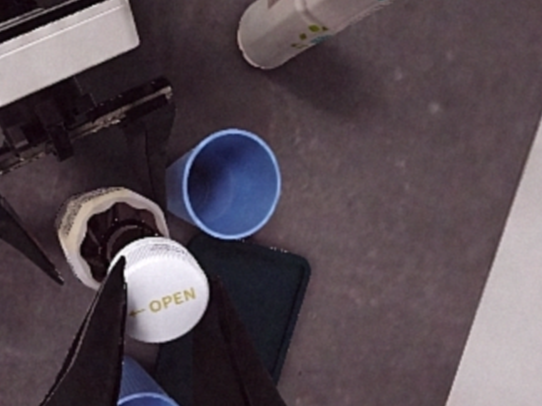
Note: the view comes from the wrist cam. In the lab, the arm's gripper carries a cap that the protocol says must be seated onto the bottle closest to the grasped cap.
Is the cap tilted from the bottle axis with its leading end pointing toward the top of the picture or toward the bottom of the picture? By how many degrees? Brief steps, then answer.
Leading end at (152, 279)
10 mm back along its center line: (158, 294)
If it were straight, that would be at (161, 286)
The difference has a component of 7.8 px toward the bottom of the picture
At about 3.19 px/mm, that's 7.8 / 3.19 = 2.4 mm
Its back end leans asin(2.4 / 10) = 14° that way, so its leading end points toward the top of the picture
Answer: Up, 14°
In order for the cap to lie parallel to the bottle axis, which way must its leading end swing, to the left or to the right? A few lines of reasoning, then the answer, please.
Leading end at (152, 279)
10 mm back along its center line: (158, 294)
If it were straight, that would be at (161, 286)
The difference has a component of 2.6 px to the left
At about 3.15 px/mm, that's 2.6 / 3.15 = 0.8 mm
Its back end leans asin(0.8 / 10) = 5° that way, so its leading end points to the right
Answer: Left
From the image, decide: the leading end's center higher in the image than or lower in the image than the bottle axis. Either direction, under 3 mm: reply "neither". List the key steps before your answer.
Leading end at (152, 279), bottle at (137, 254)
Gap along the axis ≈ 50.2 mm
Pushed straight on, it lands at (121, 256)
Its miss has a component of 1.4 px toward the bottom of the picture
Scale that way ≈ 2.15 px/mm
Offset = 1.4 / 2.15 = 0.7 mm
Answer: neither
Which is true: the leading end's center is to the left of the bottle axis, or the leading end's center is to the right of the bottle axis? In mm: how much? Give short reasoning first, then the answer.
Leading end at (152, 279), bottle at (137, 254)
Gap along the axis ≈ 50.2 mm
Pushed straight on, it lands at (121, 256)
Its miss has a component of 15.7 px to the left
Scale that way ≈ 2.13 px/mm
Offset = 15.7 / 2.13 = 7.4 mm
Answer: Left, 7.4 mm
